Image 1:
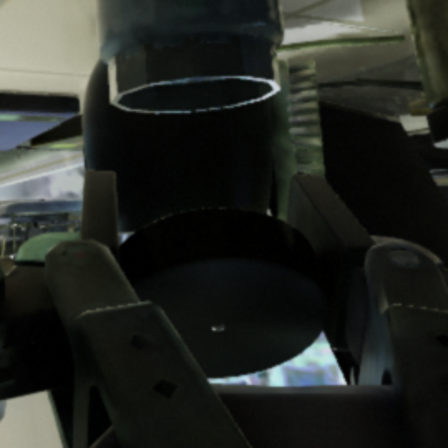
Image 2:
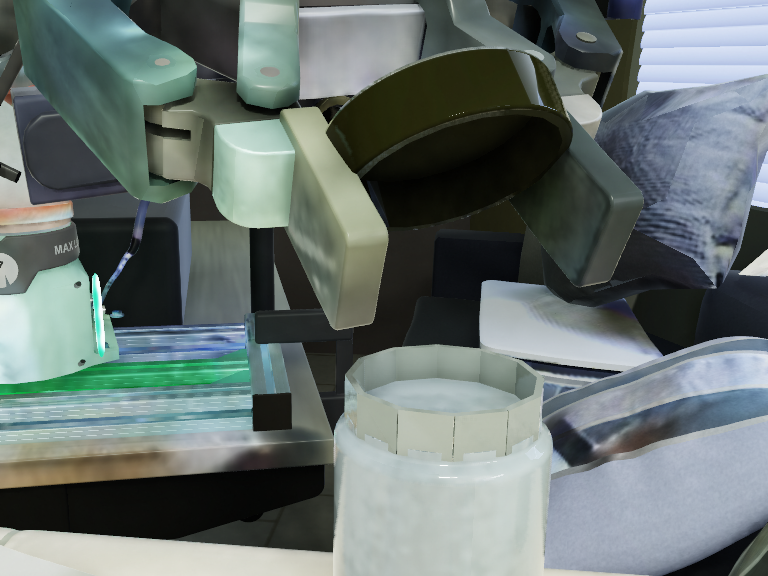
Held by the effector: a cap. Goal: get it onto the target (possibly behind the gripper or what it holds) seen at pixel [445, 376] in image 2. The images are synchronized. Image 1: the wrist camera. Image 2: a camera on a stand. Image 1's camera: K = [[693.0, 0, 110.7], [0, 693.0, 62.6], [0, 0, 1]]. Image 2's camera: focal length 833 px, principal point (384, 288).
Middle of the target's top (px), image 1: (195, 96)
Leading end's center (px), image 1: (211, 273)
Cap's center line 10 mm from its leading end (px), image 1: (216, 316)
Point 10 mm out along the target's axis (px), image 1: (199, 140)
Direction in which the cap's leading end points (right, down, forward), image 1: [0.00, -0.63, 0.78]
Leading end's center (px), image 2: (455, 177)
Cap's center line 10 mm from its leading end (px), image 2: (439, 129)
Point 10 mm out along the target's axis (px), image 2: (447, 326)
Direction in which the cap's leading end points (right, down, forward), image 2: [0.28, 0.91, -0.30]
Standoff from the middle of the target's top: 0.038 m
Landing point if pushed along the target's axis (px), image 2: (447, 377)
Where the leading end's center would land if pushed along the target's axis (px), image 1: (194, 97)
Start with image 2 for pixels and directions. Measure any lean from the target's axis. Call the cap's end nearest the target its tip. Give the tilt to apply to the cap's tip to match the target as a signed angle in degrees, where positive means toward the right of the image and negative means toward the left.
-20°
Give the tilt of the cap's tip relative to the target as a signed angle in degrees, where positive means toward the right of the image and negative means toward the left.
+20°
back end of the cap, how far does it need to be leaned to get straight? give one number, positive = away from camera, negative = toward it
-32°
